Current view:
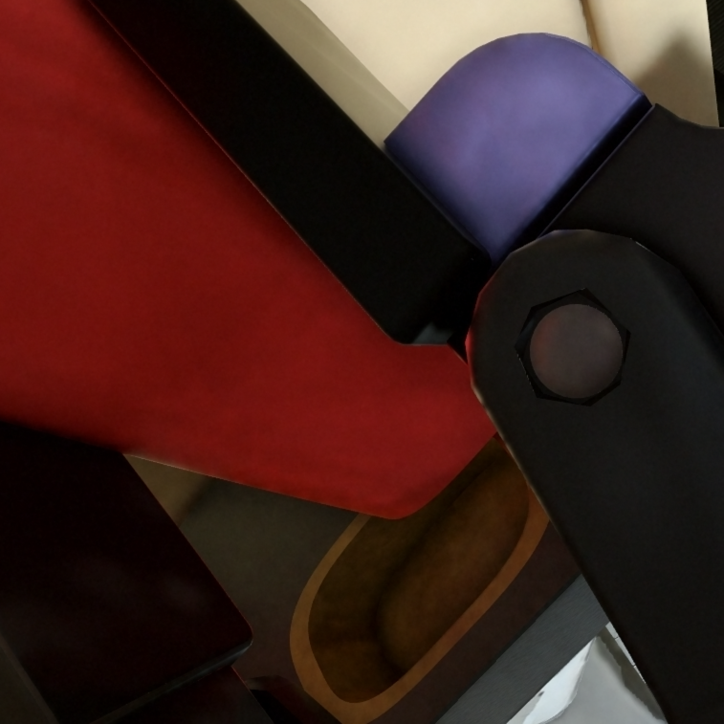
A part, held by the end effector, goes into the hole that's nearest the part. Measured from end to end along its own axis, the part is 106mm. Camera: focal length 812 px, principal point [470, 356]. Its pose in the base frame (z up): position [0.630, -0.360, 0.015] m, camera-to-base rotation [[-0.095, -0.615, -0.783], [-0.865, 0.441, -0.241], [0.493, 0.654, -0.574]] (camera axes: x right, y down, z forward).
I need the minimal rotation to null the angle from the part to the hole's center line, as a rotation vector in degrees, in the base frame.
[4, -5, 0]
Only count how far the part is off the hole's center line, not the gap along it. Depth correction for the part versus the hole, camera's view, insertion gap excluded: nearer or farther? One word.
farther
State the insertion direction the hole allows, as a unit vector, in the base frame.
[-0.80, -0.60, 0.00]
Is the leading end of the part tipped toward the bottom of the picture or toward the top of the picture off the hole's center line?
Down
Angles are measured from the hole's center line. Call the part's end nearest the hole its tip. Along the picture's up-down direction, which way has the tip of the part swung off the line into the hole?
Downward
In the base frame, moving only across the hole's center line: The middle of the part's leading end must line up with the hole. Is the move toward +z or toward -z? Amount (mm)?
11.0 mm +z
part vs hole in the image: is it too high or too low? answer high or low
high
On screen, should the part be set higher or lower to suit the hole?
lower
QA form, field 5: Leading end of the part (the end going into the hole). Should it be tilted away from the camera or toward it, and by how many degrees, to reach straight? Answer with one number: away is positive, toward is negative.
5.1°
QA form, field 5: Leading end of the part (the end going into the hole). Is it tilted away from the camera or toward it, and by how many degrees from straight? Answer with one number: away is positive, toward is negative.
-5.1°
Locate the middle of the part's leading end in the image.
[464, 384]
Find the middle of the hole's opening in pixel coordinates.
[409, 567]
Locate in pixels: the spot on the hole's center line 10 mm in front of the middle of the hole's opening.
[358, 565]
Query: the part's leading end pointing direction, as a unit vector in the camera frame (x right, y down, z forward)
[0.65, 0.30, 0.70]
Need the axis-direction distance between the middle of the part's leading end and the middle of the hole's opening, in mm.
3.5
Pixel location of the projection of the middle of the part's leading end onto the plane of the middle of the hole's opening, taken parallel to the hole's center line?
[479, 389]
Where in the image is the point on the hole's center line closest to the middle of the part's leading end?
[392, 566]
